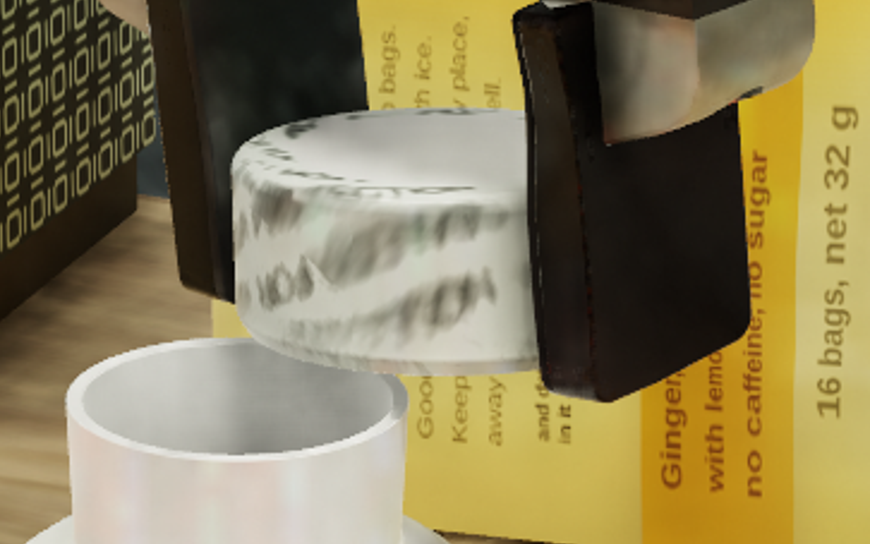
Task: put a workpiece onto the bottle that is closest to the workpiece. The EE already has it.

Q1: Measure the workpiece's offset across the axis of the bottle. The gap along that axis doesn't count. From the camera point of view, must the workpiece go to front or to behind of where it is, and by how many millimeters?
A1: To front, 11.1 mm
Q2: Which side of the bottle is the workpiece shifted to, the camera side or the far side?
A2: The far side, 11.1 mm.
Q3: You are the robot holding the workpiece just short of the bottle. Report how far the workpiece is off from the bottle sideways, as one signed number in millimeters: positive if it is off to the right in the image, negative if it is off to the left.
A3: +18.9 mm
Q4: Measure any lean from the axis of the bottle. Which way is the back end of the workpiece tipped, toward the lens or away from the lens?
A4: Away from the lens
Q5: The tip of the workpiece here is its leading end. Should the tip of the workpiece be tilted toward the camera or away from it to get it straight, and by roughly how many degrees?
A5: Away from the camera, 5°
